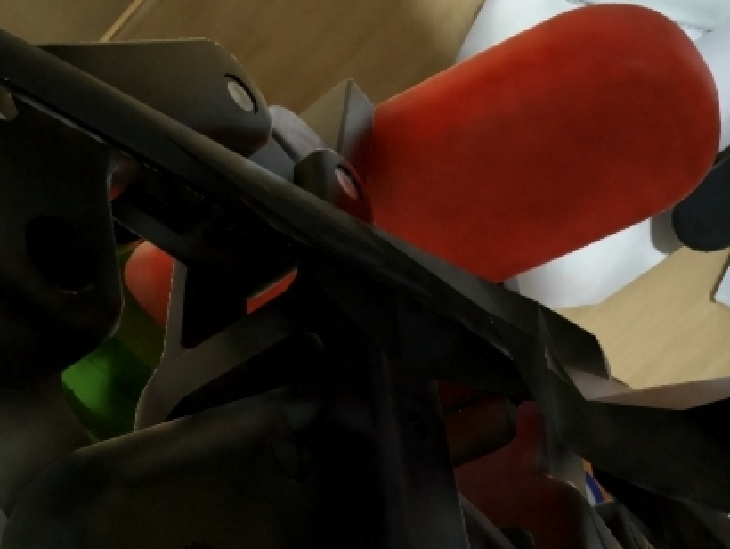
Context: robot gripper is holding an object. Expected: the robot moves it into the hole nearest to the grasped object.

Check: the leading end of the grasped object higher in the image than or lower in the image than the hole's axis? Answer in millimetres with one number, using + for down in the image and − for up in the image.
-14.2
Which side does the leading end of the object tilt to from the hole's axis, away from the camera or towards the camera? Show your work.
If it were straight, the object would be seen about 47° from end-on
It's seen about 43° from end-on
Its back end leans 47 - 43 = 4° towards the camera, so its leading end points away from the camera
Answer: Away
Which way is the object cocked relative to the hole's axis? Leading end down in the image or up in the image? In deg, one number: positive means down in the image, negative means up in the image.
-1
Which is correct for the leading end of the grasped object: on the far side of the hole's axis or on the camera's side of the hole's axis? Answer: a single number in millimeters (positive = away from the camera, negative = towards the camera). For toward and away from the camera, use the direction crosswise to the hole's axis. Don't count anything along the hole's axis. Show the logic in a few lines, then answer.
Leading end at (189, 312), hole at (131, 406)
Gap along the axis ≈ 1.6 mm
Pushed straight in, it lands at (185, 314)
Its miss has a component of 86.3 px away from the camera
Scale that way ≈ 3.15 px/mm
Offset = 86.3 / 3.15 = 27.4 mm
Answer: 27.4
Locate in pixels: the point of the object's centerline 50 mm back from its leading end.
(346, 239)
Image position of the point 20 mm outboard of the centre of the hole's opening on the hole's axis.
(191, 382)
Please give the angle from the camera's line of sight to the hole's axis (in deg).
40 deg
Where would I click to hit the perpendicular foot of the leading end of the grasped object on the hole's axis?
(135, 404)
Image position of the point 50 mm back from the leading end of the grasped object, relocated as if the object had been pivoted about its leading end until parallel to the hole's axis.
(352, 233)
